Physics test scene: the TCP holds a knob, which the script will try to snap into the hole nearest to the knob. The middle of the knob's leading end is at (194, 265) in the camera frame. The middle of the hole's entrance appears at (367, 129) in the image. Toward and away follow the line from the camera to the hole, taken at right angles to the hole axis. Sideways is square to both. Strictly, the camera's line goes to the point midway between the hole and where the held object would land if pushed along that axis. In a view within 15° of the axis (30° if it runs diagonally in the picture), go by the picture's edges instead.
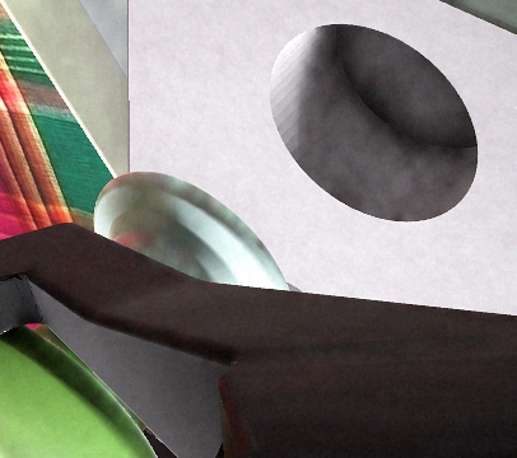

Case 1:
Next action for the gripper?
Shift the knob 4.7 mm to the right and 7.2 mm nearer to the camera. Then slide it straight in.
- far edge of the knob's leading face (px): (158, 308)
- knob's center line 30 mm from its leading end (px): (39, 432)
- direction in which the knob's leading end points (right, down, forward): [0.57, -0.60, 0.55]
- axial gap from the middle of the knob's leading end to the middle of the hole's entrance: 31.9 mm
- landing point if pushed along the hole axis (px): (320, 132)
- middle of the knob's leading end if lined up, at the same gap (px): (242, 268)
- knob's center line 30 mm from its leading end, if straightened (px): (38, 432)
